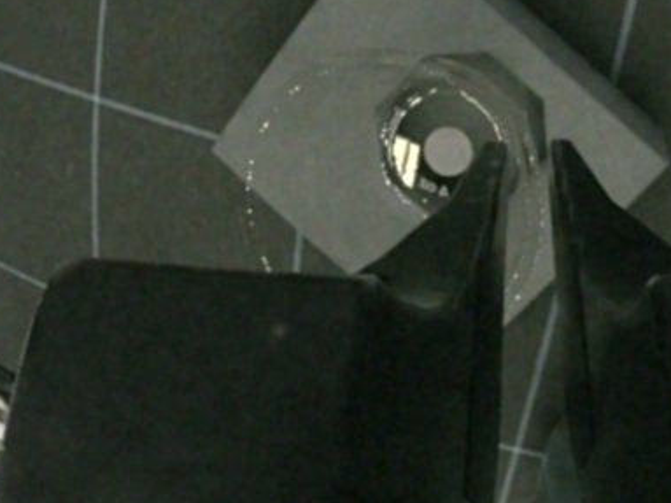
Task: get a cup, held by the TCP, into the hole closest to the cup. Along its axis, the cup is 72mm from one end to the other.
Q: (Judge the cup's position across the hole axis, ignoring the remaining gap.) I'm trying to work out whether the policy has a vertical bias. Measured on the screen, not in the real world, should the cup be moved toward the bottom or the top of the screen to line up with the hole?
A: Top

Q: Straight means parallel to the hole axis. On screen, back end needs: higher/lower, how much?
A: Lower, 7°

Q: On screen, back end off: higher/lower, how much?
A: Higher, 7°

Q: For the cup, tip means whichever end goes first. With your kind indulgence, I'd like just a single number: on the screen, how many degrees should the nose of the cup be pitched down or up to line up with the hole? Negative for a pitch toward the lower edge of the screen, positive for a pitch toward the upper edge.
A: +7°

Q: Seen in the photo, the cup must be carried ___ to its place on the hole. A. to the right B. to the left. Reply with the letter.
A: A

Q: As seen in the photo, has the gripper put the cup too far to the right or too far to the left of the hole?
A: It has put it too far to the left.
